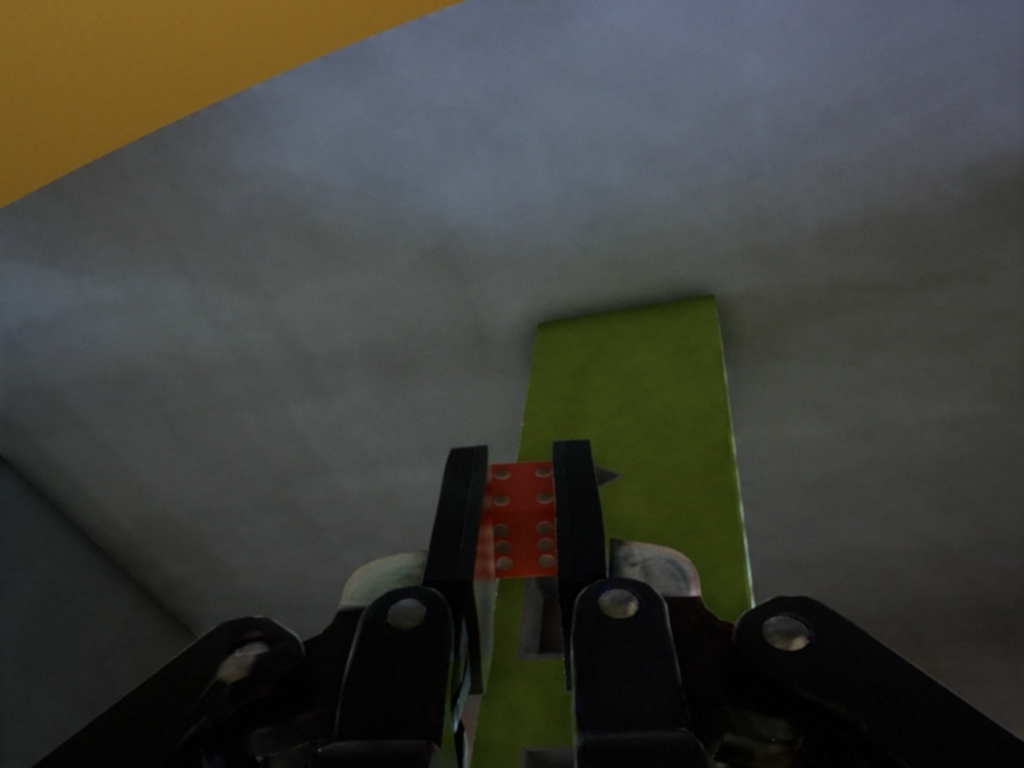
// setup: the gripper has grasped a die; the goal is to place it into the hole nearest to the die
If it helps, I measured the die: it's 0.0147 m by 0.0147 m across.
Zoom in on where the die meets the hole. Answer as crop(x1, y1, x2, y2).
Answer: crop(400, 440, 690, 730)
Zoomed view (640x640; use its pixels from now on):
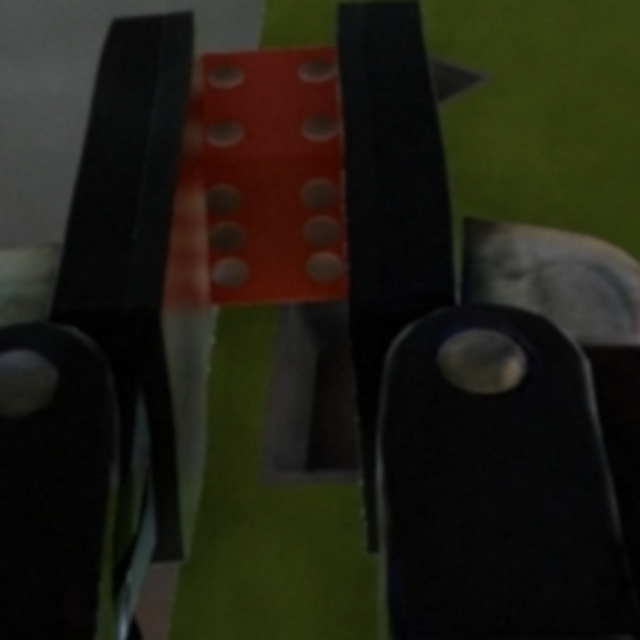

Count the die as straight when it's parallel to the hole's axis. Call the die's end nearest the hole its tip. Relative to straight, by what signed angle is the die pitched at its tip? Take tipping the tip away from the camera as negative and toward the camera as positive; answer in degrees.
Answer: +7°

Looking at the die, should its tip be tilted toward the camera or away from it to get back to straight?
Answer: away

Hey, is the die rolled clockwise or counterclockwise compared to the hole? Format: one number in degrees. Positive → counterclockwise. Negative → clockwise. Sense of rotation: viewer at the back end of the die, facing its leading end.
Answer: 9

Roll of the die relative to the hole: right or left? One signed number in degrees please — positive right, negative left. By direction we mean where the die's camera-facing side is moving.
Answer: 9

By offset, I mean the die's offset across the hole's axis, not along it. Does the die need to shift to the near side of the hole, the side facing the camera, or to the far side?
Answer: near

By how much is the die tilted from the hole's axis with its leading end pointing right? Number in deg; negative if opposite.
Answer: -15

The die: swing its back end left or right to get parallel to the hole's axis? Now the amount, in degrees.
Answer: Left, 15°

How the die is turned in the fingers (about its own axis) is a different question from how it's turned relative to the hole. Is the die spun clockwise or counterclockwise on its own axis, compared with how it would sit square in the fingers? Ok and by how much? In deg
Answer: Counterclockwise, 1°

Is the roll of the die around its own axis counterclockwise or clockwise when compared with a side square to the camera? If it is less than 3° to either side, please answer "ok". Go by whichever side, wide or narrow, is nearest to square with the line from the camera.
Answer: ok

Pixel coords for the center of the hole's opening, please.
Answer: (378, 374)

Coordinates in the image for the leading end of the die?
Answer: (279, 242)

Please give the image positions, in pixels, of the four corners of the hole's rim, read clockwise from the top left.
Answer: (291, 295), (480, 282), (475, 464), (270, 472)

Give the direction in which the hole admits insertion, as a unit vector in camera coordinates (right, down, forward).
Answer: [0.29, 0.72, 0.63]

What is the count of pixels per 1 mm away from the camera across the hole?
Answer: 10.0

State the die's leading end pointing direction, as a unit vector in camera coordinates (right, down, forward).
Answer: [0.07, 0.86, 0.50]

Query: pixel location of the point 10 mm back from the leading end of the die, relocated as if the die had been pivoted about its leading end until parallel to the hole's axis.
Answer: (243, 167)

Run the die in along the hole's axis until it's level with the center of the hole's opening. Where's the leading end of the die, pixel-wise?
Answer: (327, 343)
